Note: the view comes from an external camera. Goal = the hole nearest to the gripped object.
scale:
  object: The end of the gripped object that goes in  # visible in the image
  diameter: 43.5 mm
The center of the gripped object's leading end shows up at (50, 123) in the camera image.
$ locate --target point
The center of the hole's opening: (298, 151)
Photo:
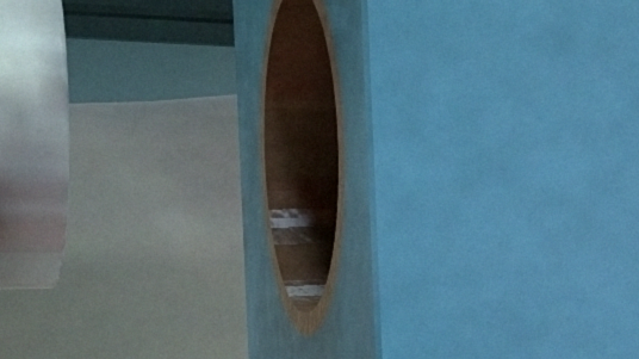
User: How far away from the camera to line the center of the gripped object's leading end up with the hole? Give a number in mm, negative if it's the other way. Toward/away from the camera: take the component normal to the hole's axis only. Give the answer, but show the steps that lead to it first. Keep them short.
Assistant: Leading end at (50, 123), hole at (298, 151)
Gap along the axis ≈ 33.2 mm
Pushed straight in, it lands at (299, 121)
Its miss has a component of 1.9 px towards the camera
Scale that way ≈ 1.64 px/mm
Offset = 1.9 / 1.64 = 1.2 mm
Answer: 1.2
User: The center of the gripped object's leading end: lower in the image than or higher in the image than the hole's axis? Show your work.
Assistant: Leading end at (50, 123), hole at (298, 151)
Gap along the axis ≈ 33.2 mm
Pushed straight in, it lands at (299, 121)
Its miss has a component of 29.4 px up in the image
Scale that way ≈ 7.26 px/mm
Offset = 29.4 / 7.26 = 4.0 mm
Answer: Higher
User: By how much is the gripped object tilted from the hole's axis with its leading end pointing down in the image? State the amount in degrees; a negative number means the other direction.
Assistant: 1
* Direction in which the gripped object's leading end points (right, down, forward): [0.93, -0.03, 0.37]
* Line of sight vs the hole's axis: 77°
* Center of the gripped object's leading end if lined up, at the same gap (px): (51, 153)
